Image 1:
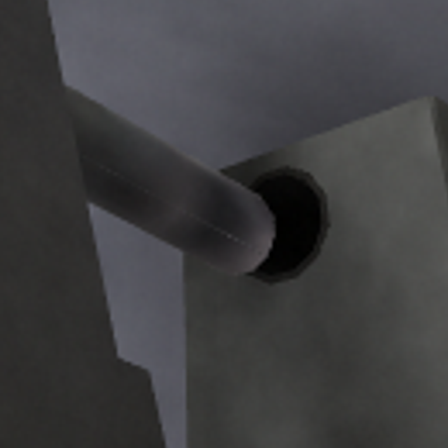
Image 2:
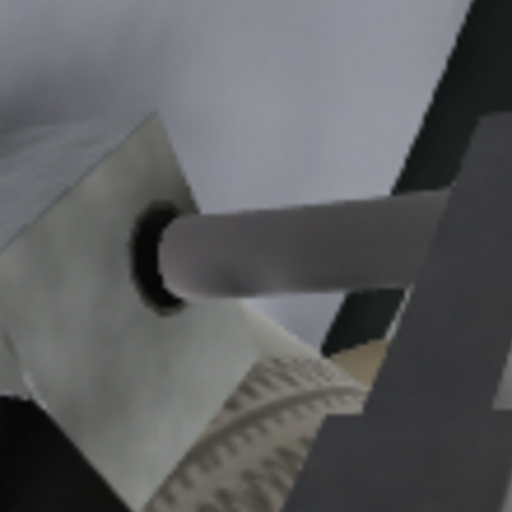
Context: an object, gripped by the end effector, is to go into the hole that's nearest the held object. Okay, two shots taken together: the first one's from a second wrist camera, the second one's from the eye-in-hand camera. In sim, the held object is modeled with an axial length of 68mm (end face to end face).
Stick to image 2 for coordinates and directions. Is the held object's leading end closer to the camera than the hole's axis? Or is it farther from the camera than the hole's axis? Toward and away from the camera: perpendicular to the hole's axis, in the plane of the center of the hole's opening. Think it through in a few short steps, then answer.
Image 2: leading end at x=179, y=258, hole at x=165, y=258
Image 1: leading end at x=244, y=236, hole at x=278, y=223
Let g be the gap along the axis, d the offset away from image 2's camera, and s the offset downward in image 2
s ≈ 0.2 mm
In image 2 it looks 1.9 mm out along the axis: 0.8 g + 0.6 d = 1.9
In image 1 it looks 3.7 mm across the axis (down is positive): -0.99 d - 0.11 s = 3.7
Solving: g = 5.2 mm, d = -3.8 mm
So: closer
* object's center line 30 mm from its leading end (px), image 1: x=86, y=149
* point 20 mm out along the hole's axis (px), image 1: x=177, y=170
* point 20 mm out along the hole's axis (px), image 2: x=285, y=248
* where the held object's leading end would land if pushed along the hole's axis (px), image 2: x=149, y=260
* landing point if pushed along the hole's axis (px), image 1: x=270, y=249

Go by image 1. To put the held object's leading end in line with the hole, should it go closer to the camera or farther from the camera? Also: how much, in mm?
farther, 0.6 mm
